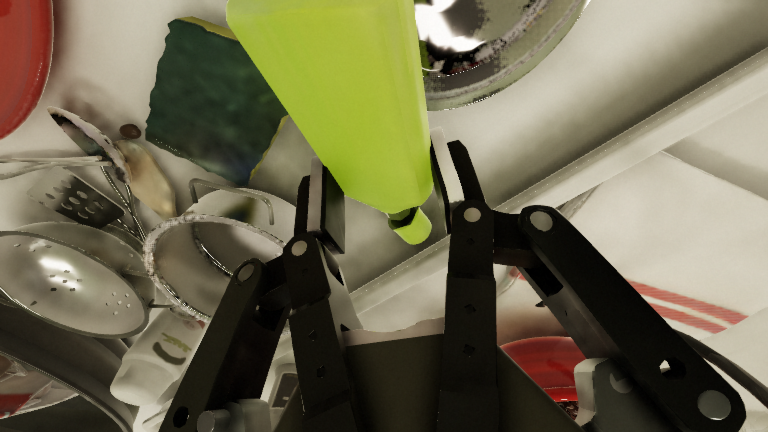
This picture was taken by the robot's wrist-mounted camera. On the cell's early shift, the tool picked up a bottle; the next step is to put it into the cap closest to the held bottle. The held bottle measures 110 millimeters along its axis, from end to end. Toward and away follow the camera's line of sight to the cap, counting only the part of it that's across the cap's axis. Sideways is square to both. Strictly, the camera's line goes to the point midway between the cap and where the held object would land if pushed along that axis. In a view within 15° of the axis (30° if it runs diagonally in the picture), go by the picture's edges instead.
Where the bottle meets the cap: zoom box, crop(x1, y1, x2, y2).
crop(310, 120, 450, 260)
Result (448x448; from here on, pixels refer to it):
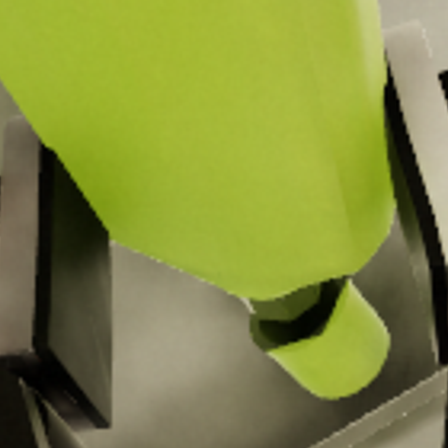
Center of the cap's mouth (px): [297, 304]
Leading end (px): [280, 282]
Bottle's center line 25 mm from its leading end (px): [250, 206]
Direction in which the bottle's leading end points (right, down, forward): [0.21, 0.41, 0.89]
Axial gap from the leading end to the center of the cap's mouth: 6.0 mm
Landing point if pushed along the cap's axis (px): [299, 302]
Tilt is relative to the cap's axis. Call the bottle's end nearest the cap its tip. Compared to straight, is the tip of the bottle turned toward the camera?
No
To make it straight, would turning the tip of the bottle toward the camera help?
Yes
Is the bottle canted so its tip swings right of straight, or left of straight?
Left
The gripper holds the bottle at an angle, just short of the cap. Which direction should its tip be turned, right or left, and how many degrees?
Right, 10 degrees
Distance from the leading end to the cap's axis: 0.4 mm
